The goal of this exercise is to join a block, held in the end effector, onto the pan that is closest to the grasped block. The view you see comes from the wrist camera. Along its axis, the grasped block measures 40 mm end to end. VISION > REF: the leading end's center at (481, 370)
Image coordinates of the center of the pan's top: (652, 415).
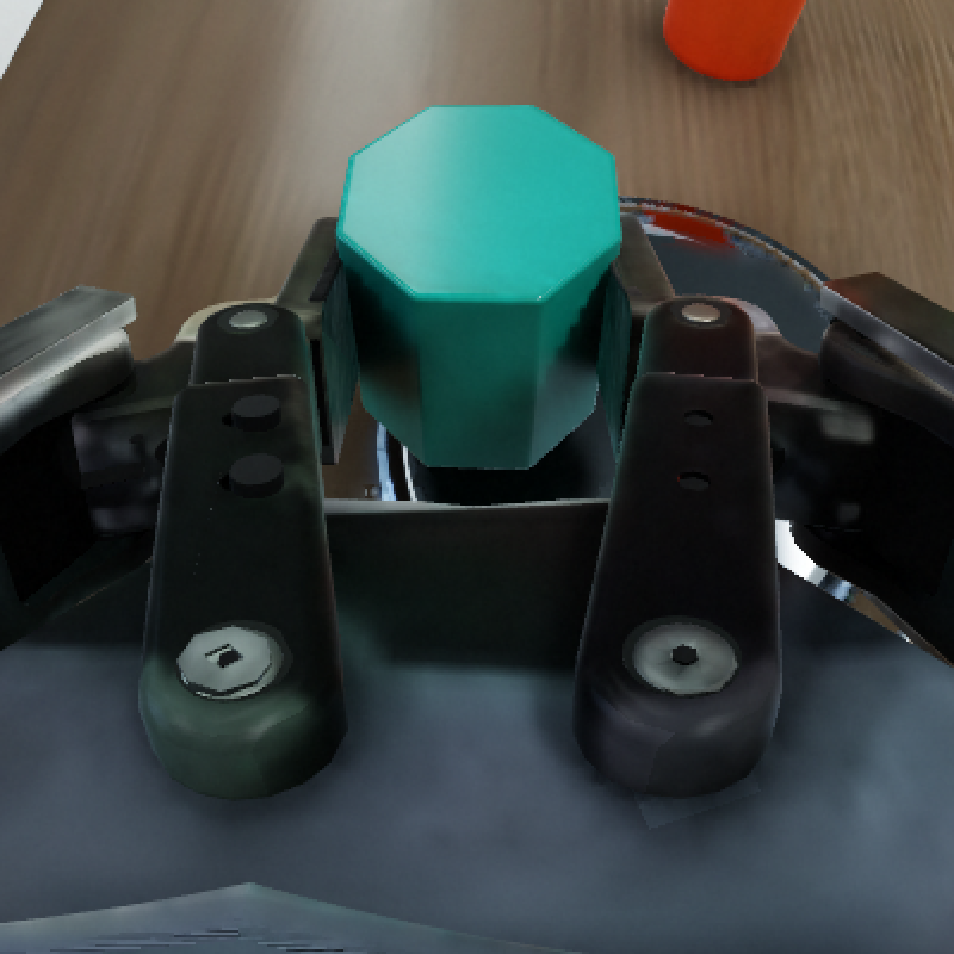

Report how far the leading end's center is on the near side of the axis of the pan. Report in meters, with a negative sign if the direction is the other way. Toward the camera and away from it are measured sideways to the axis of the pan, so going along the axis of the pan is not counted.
0.008
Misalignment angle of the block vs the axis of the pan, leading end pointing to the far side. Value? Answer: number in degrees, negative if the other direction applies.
-9
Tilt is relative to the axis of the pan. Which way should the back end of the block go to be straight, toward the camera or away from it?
Toward the camera, by 9°.
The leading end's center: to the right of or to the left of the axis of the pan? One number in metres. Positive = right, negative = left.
-0.030
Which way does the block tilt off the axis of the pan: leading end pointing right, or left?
Right
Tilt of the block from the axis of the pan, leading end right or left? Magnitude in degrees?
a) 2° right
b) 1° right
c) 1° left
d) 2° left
a
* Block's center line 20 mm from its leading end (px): (481, 289)
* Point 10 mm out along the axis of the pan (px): (662, 390)
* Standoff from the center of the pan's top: 0.019 m
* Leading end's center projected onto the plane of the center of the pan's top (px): (480, 418)
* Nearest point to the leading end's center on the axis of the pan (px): (671, 367)
